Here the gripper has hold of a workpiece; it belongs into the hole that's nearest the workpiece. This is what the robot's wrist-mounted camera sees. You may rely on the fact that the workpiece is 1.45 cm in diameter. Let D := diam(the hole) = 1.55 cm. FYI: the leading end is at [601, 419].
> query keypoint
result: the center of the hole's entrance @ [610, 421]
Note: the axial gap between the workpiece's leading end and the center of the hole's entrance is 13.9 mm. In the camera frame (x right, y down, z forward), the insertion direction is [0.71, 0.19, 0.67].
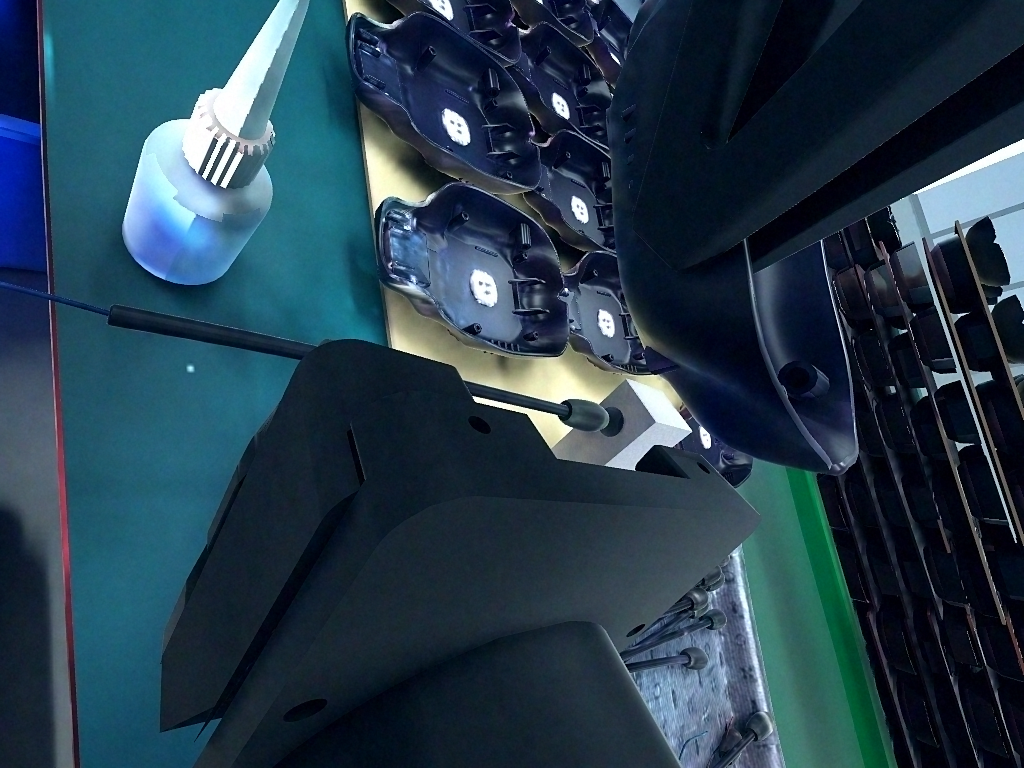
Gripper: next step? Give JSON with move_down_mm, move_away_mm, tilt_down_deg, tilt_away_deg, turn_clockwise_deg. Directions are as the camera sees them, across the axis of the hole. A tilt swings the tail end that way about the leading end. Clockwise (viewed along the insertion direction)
{"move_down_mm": 0.1, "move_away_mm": 4.0, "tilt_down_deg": -1, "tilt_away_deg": 0, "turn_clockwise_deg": 0}

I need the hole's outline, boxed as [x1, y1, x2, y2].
[598, 406, 623, 436]

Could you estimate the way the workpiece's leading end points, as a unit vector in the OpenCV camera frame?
[0.72, 0.18, 0.67]

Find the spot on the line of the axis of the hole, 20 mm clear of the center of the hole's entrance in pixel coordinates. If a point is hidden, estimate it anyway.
[587, 416]

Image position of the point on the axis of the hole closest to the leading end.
[594, 418]

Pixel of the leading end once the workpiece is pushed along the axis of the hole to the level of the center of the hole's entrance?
[617, 423]

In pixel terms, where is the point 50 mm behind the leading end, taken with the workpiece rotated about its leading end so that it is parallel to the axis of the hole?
[530, 403]
